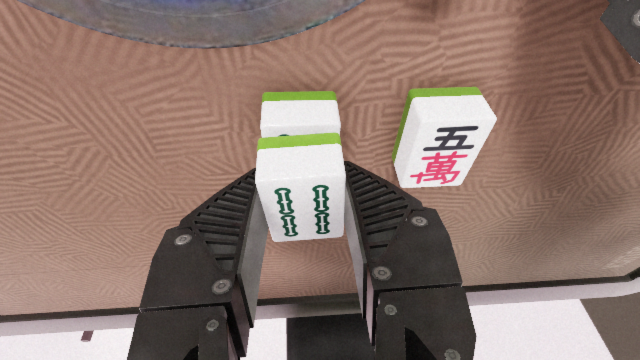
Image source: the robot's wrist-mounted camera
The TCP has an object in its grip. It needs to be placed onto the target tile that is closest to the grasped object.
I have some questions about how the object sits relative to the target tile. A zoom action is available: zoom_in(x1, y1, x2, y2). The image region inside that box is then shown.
zoom_in(210, 100, 370, 260)
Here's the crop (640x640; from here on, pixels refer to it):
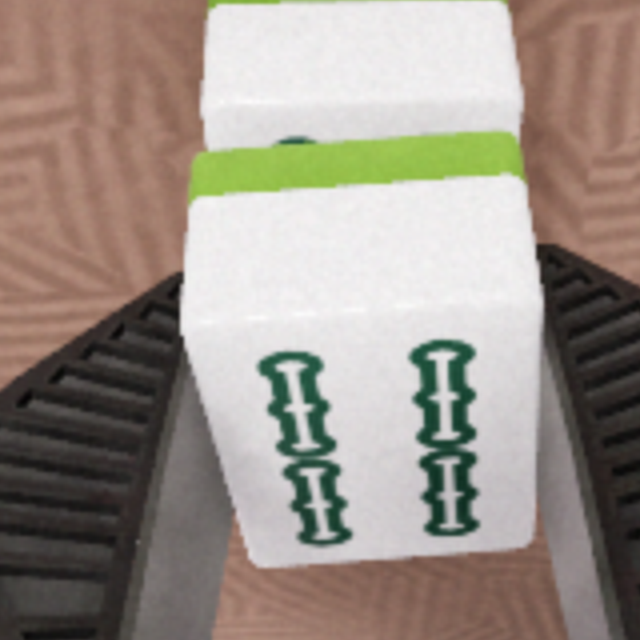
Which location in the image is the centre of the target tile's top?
(366, 252)
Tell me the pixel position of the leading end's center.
(371, 283)
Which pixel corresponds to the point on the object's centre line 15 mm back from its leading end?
(375, 381)
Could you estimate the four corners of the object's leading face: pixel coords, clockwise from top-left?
(188, 145), (519, 121), (514, 391), (255, 410)
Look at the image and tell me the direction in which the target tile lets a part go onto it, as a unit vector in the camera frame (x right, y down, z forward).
[-0.07, -0.77, 0.63]
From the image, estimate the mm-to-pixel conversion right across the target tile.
8.1
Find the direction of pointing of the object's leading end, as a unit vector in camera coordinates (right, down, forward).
[-0.07, -0.77, 0.63]
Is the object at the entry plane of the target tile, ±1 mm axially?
no
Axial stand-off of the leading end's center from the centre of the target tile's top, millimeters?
3.5 mm
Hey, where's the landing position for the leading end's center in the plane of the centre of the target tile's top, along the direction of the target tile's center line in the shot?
(370, 262)
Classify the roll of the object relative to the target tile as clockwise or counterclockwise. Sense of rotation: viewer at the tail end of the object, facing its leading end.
counterclockwise
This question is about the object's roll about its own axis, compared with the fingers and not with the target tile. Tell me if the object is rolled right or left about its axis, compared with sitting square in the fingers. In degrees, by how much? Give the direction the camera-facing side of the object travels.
0 degrees
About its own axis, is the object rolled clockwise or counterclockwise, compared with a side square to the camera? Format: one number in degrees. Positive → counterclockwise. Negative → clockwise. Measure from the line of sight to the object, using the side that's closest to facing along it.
3
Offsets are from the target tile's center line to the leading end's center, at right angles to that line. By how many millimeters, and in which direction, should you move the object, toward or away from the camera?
1.8 mm toward the camera
